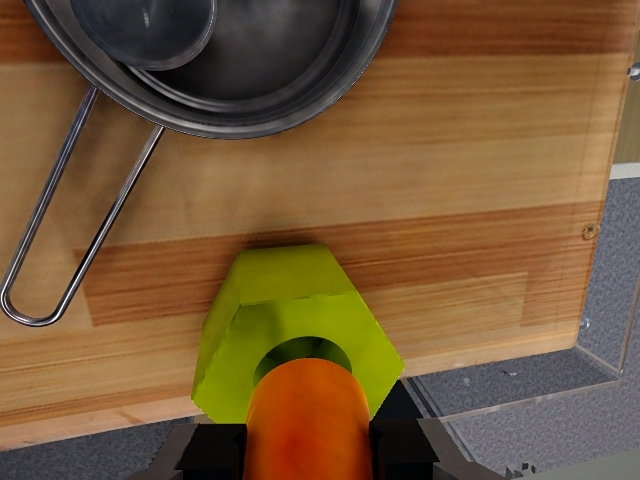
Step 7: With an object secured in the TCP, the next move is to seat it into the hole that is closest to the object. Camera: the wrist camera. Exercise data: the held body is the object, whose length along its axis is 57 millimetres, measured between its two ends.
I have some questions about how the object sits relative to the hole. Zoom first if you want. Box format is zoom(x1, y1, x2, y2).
zoom(140, 200, 420, 480)
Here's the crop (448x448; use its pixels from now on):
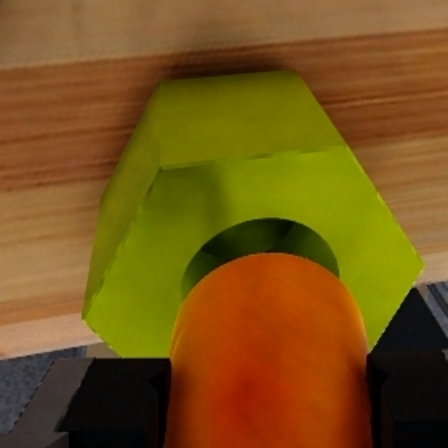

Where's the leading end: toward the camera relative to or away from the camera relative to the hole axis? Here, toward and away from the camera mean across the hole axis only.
Toward

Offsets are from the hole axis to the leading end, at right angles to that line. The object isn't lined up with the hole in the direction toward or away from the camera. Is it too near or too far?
Too near

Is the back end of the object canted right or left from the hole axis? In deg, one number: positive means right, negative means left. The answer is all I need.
-8

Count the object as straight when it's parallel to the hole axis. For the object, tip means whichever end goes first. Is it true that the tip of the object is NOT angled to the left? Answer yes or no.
yes

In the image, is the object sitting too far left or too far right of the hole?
Left

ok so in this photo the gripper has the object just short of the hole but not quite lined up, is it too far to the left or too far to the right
too far to the left

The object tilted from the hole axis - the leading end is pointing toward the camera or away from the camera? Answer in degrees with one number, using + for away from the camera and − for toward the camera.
8

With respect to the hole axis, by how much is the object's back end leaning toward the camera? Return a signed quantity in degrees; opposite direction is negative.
8

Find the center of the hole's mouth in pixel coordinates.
(262, 292)

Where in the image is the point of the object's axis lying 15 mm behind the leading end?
(272, 412)

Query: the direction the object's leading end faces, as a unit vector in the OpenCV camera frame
[-0.04, -0.20, 0.98]

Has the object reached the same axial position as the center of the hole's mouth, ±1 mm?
No

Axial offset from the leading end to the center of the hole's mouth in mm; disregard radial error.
19 mm

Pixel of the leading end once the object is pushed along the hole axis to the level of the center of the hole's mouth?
(253, 269)

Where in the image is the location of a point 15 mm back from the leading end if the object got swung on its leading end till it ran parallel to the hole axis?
(290, 421)
